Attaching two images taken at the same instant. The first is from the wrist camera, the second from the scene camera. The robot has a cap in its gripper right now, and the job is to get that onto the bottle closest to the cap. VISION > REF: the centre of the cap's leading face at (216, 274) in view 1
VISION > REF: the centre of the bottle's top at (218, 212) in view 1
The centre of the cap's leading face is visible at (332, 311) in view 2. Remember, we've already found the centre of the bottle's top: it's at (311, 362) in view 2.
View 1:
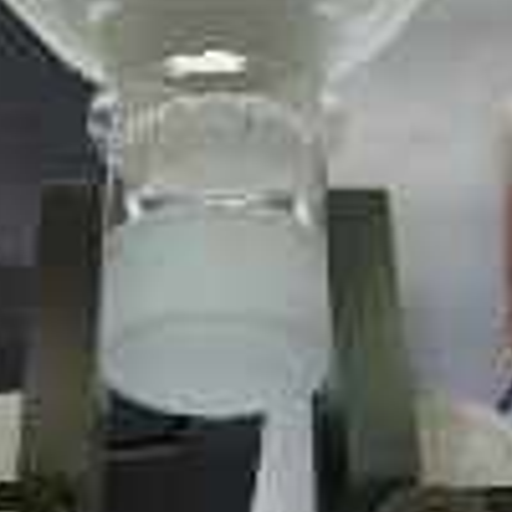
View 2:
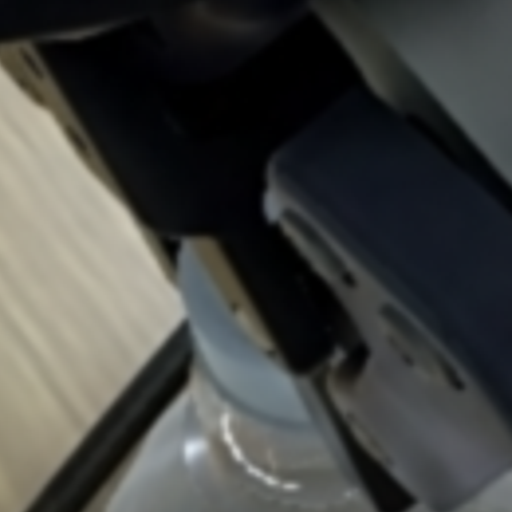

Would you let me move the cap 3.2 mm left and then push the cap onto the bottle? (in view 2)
Not yet. Tilt the cap's tail end 5° right and 3° to the far side, pivoting on its leading end. Then make that move, and slide it straight on.
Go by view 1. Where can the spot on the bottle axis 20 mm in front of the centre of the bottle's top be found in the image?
(219, 374)
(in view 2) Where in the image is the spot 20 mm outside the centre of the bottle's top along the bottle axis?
(284, 248)
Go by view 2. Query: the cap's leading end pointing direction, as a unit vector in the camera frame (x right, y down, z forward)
[0.26, 0.54, 0.80]
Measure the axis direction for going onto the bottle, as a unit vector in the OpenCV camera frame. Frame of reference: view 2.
[0.18, 0.60, 0.78]
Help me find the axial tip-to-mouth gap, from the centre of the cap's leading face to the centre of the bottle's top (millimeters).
6.1
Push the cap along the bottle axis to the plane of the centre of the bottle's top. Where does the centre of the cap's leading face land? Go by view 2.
(339, 345)
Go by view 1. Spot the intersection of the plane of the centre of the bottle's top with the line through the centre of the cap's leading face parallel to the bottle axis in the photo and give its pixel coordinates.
(215, 226)
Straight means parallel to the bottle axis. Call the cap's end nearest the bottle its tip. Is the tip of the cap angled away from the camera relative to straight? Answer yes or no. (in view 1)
yes
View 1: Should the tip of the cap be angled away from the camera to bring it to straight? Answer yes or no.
no
